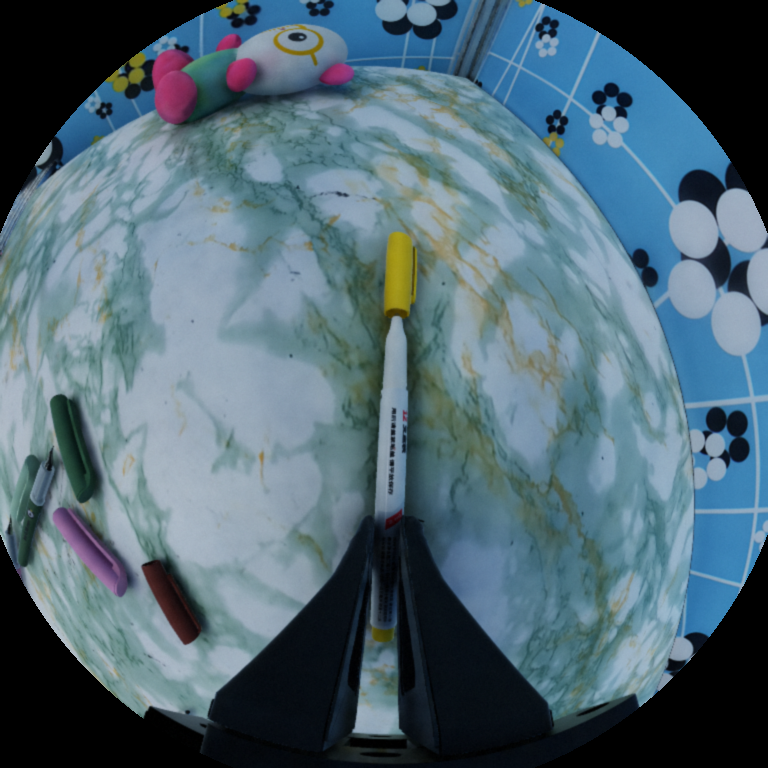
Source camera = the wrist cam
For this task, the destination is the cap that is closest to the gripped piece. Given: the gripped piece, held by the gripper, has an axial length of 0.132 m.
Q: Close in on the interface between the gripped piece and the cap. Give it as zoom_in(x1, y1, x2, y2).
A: zoom_in(350, 290, 450, 390)
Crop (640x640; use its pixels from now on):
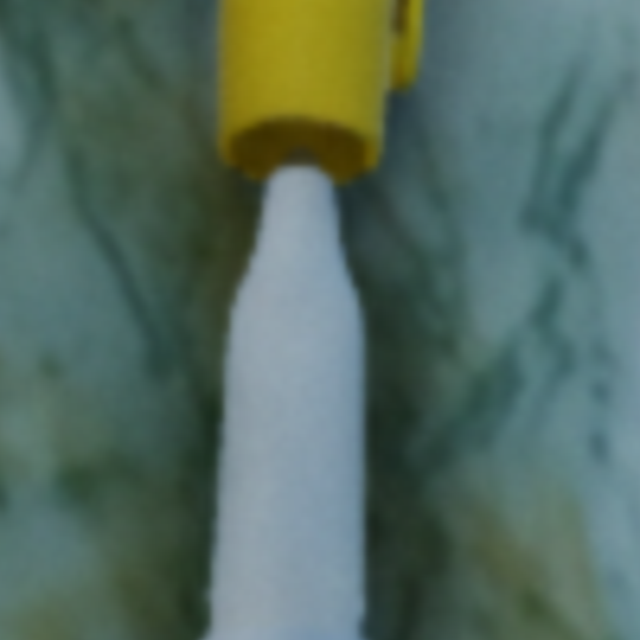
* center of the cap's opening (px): [299, 153]
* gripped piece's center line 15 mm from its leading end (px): [294, 363]
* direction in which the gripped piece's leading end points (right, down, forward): [0.04, -0.97, 0.25]
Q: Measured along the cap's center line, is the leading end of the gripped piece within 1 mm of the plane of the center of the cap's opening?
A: yes
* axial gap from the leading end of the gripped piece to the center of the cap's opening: 0.6 mm
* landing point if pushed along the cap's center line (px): [301, 140]
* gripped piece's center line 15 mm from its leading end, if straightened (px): [290, 366]
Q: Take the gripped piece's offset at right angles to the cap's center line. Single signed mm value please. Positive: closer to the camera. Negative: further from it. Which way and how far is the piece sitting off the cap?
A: 2.0
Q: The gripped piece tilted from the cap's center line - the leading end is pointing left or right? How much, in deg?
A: 1° left
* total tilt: 2°
